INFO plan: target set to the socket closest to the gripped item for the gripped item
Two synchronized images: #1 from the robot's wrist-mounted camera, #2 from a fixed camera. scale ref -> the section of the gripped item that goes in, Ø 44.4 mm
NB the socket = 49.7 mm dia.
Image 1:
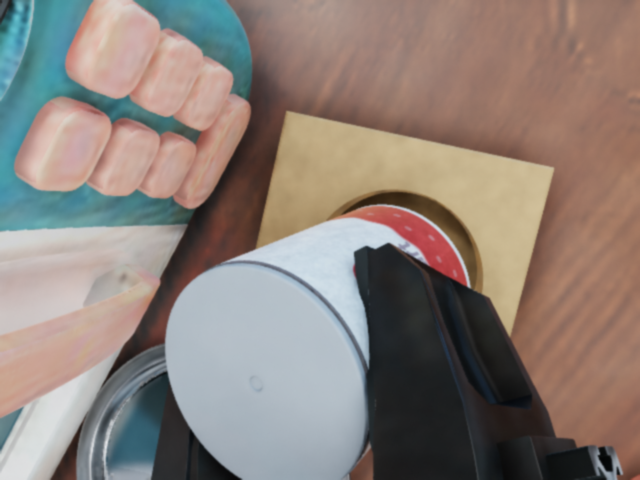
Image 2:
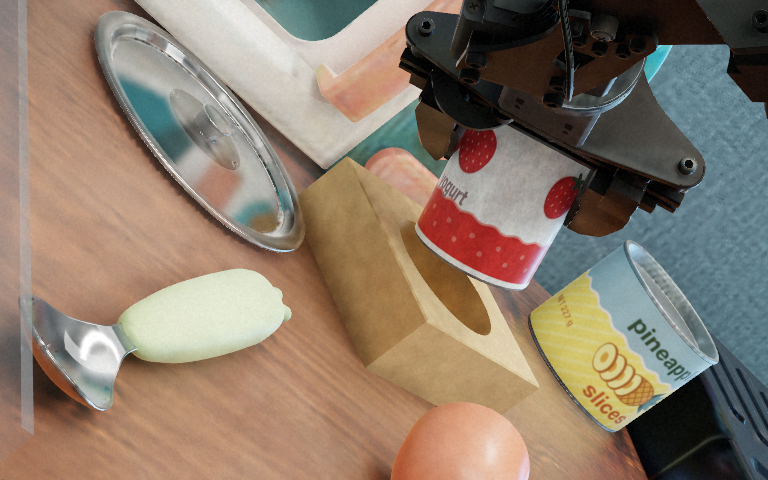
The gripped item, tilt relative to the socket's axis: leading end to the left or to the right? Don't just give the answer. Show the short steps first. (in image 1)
Leading end at x=389, y=286
50 mm back along its center line: x=285, y=362
If it were straight, that would be at x=373, y=319
The difference has a component of 91.3 px to the left
At about 5.26 px/mm, that's 91.3 / 5.26 = 17.4 mm
Its rear end leans asin(17.4 / 50) = 20° that way, so its leading end points to the right
Answer: right
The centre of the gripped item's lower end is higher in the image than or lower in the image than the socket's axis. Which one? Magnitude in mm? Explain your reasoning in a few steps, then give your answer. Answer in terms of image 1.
Leading end at x=389, y=286, socket at x=392, y=277
Gap along the axis ≈ 11.4 mm
Pushed straight in, it lands at x=392, y=281
Its miss has a component of 3.5 px toward the bottom of the picture
Scale that way ≈ 3.53 px/mm
Offset = 3.5 / 3.53 = 1.0 mm
Answer: 1.0 mm lower
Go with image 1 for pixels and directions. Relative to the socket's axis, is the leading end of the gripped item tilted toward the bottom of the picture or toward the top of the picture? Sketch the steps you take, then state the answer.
Leading end at x=389, y=286
50 mm back along its center line: x=285, y=362
If it were straight, that would be at x=373, y=319
The difference has a component of 50.7 px toward the bottom of the picture
At about 5.27 px/mm, that's 50.7 / 5.27 = 9.6 mm
Its rear end leans asin(9.6 / 50) = 11° that way, so its leading end points toward the top of the picture
Answer: up
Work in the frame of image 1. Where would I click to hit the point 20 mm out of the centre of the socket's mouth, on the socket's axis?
x=387, y=286
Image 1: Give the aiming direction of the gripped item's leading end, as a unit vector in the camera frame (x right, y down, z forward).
[0.50, -0.23, 0.83]
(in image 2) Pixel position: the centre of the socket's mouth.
x=446, y=277
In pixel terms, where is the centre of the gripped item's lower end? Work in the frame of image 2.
x=470, y=257
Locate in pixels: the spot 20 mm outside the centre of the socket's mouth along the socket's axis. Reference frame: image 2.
x=490, y=243
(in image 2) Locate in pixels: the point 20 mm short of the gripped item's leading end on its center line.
x=496, y=208
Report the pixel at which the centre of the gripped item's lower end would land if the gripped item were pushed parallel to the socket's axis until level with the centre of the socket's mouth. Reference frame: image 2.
x=444, y=276
